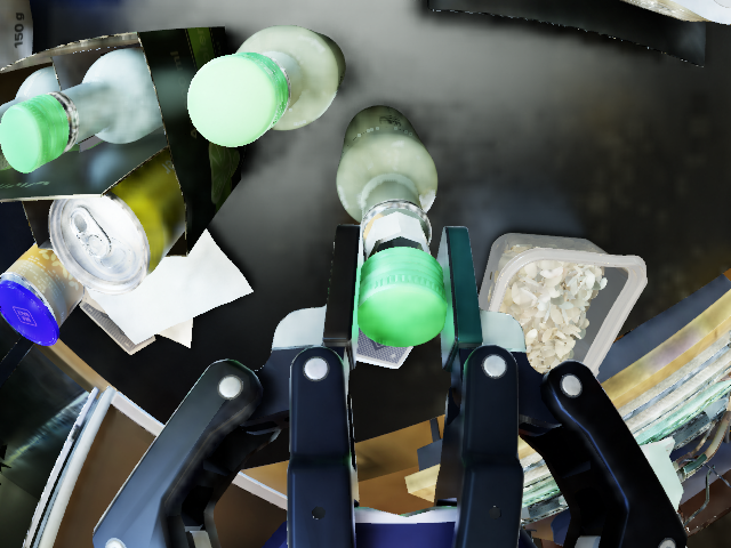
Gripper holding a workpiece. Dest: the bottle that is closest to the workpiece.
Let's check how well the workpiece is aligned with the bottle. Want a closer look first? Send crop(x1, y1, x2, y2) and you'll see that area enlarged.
crop(350, 200, 500, 350)
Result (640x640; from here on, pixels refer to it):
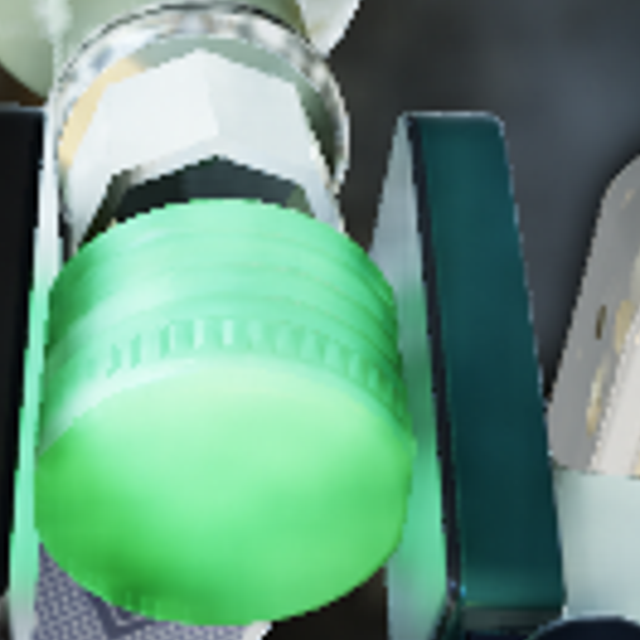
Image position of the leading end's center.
[218, 333]
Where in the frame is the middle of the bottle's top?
[212, 260]
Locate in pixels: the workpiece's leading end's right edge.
[398, 314]
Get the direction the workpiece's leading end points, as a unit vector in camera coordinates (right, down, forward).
[0.04, -0.65, 0.76]
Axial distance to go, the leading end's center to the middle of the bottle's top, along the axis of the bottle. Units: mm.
6.6 mm
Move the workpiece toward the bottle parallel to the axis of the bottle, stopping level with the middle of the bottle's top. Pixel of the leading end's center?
[210, 281]
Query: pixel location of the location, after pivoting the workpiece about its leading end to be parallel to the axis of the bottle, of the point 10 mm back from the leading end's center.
[231, 422]
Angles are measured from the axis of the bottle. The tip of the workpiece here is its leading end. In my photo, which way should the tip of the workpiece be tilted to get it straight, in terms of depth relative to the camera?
Away from the camera
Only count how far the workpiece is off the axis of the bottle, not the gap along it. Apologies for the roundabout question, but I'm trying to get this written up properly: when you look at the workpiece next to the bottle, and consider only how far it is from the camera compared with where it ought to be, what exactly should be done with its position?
Move it closer to the camera
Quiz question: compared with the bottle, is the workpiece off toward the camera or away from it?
Away from it
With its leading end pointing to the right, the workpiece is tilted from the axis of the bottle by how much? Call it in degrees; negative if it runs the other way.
3.8
